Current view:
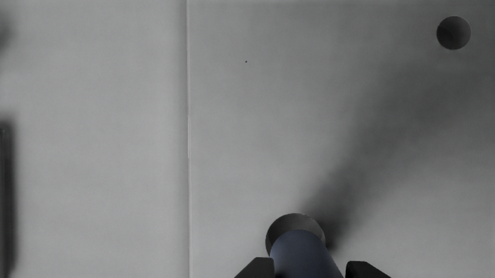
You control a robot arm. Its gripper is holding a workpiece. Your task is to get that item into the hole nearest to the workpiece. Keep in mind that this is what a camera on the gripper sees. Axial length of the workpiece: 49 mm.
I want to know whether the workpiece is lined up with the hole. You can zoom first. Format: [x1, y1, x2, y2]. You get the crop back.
[230, 148, 360, 278]
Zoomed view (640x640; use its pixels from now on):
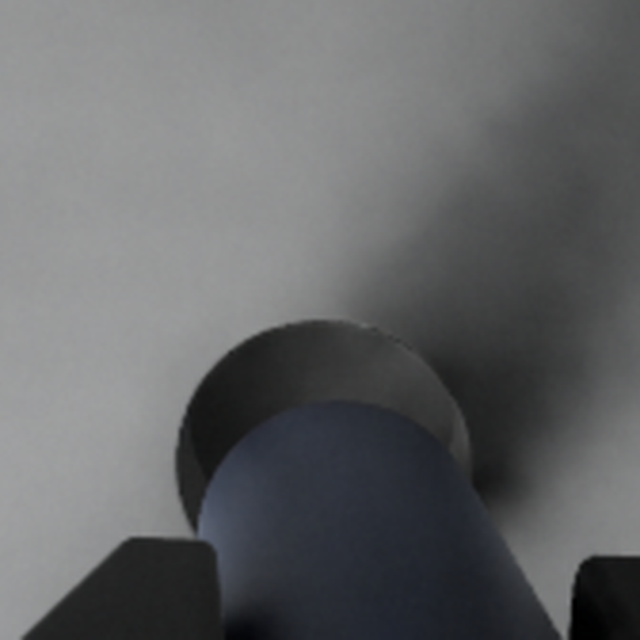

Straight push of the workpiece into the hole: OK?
Not yet. Tilt the workpiece's rear end 4° left, pivoting on its leading end. Shift the workpiece 0.9 mm left and 3.1 mm up in the image. Then guide it straight in.
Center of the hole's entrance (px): (323, 465)
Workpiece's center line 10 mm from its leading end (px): (355, 587)
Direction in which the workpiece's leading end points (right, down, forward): [0.02, 0.00, 1.00]

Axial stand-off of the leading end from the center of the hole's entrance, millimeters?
Unclear from nearly end-on: about 0 to 13 mm. A look from the side would settle it.
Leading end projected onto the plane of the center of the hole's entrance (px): (338, 519)
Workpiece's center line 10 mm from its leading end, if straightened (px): (343, 591)
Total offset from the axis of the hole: 3.2 mm
